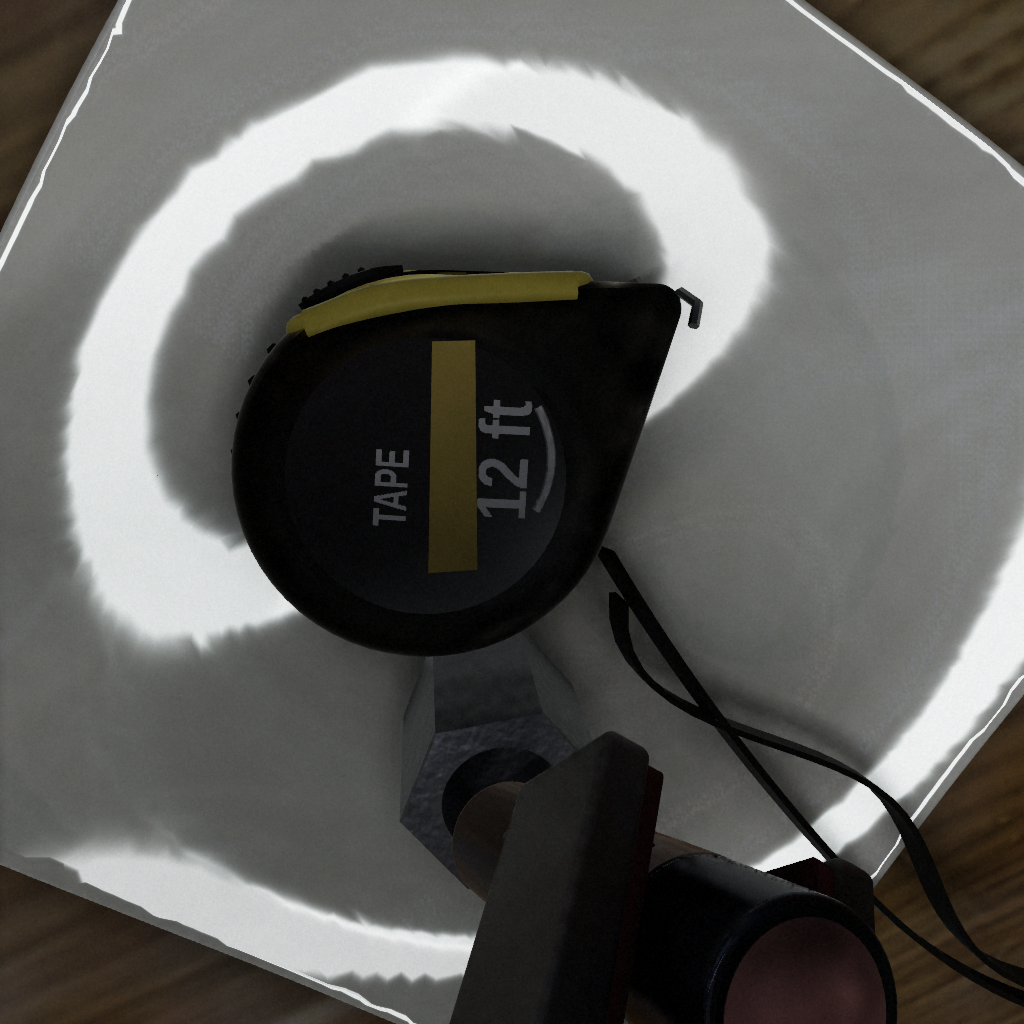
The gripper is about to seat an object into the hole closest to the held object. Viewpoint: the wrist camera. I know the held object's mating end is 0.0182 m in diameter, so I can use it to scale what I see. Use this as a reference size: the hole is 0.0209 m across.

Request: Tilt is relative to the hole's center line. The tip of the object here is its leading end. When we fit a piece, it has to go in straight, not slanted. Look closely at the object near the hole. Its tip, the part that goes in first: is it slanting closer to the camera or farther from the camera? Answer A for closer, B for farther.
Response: B

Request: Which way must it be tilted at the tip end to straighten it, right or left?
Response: right

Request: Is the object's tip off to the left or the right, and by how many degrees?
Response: The left, 16°

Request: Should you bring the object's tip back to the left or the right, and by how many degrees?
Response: The right, 16°
